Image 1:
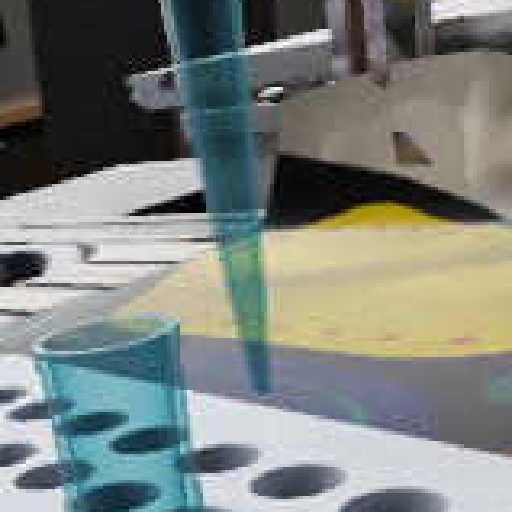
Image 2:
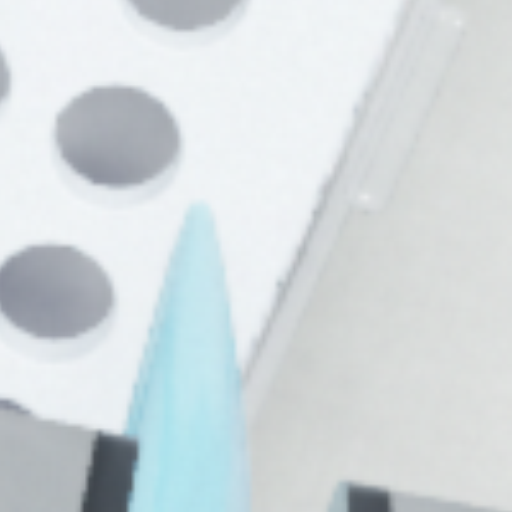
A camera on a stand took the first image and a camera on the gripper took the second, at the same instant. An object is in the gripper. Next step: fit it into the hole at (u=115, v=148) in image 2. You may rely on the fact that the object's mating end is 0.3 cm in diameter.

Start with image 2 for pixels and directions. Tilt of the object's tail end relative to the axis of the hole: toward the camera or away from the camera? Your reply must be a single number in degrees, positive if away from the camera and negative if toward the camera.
0

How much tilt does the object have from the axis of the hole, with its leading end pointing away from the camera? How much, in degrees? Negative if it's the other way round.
0
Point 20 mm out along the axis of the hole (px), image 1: [180, 230]
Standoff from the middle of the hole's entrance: 4 mm
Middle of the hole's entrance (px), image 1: [217, 457]
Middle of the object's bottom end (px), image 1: [263, 395]

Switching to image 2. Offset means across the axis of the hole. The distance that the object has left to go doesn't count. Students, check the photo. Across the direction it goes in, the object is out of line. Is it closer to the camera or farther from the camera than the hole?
Farther
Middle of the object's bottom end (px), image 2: [199, 213]
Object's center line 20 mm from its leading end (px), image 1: [226, 166]

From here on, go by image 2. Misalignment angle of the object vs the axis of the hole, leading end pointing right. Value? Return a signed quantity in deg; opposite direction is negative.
1

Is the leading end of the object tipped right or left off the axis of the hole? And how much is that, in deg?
1° right
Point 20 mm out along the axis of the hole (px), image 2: [100, 277]
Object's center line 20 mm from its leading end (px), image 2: [190, 351]

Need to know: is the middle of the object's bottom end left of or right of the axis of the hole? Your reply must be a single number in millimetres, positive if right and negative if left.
5

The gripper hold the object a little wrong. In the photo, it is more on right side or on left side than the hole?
Right side
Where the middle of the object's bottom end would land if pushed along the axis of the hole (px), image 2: [200, 188]
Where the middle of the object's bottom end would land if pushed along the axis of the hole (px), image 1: [270, 439]
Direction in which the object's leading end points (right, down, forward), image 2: [0.01, -0.35, 0.94]
